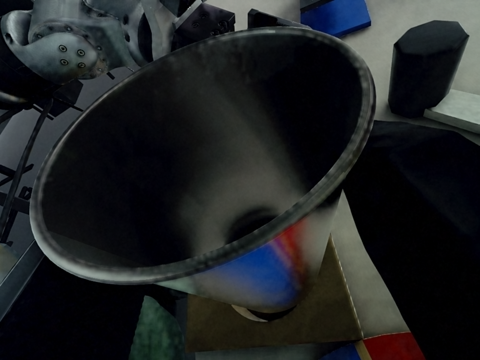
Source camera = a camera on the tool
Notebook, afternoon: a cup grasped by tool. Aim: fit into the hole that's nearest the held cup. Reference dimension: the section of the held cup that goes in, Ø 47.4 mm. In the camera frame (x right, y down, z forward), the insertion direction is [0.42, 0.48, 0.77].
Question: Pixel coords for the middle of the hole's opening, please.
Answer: (261, 266)
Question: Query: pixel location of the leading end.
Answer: (268, 257)
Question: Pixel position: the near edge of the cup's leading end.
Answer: (314, 285)
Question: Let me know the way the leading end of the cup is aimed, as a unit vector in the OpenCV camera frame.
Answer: [0.28, 0.60, 0.75]
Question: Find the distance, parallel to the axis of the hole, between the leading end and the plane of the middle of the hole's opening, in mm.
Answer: 21 mm
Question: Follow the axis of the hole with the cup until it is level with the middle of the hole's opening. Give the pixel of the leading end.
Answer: (281, 266)
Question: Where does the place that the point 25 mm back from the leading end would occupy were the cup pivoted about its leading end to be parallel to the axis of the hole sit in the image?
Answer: (246, 242)
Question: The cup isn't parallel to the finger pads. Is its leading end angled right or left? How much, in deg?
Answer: 1° right
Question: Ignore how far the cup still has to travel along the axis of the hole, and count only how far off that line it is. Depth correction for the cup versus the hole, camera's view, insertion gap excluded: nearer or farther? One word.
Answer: farther
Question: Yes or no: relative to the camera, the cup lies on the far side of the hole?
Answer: No
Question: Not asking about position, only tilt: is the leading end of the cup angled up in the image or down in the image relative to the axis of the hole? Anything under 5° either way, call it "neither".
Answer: down
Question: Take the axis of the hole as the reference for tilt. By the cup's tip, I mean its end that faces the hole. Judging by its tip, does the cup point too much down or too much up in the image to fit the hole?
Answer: down
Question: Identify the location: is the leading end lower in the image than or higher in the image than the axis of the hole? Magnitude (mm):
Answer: 5 mm higher
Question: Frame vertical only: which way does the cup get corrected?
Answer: Toward the bottom
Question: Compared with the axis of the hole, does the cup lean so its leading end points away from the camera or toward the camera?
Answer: away
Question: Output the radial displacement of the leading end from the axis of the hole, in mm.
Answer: 11
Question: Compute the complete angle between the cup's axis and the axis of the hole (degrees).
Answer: 11
